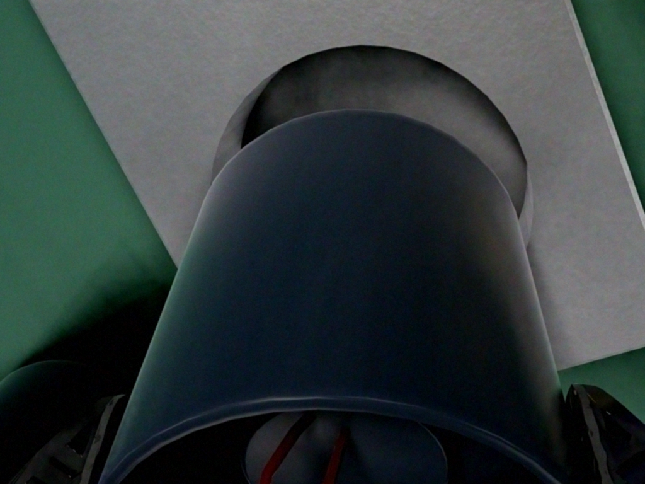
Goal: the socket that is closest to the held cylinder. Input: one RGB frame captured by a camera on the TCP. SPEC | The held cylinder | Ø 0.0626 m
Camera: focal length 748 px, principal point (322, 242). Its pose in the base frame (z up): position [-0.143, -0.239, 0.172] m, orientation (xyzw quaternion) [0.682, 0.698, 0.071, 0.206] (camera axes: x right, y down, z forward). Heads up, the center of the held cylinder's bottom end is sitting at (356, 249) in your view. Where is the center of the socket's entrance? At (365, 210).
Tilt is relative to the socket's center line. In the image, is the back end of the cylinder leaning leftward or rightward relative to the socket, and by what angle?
Rightward, 10°
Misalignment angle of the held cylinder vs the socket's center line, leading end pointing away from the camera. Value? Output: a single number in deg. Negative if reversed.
-10
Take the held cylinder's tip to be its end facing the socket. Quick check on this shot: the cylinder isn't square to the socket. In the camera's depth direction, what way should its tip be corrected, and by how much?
Away from the camera, 10°
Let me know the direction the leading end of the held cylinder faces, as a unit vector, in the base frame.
[-0.22, -0.11, -0.97]
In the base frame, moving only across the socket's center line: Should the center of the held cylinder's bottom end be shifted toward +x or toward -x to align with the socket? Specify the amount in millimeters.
-x, 5.4 mm
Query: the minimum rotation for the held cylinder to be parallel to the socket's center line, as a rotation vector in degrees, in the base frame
[7, -13, 0]
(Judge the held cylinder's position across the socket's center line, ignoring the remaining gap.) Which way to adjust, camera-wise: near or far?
Near.
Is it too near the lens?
No
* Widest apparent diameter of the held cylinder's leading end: 313 px
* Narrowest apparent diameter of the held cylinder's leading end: 254 px
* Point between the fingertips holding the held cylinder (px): (343, 360)
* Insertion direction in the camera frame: [0.19, -0.38, 0.90]
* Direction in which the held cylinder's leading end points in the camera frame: [0.07, -0.58, 0.81]
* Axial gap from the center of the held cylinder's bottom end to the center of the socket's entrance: 7.3 mm
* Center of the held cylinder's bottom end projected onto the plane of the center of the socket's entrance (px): (362, 235)
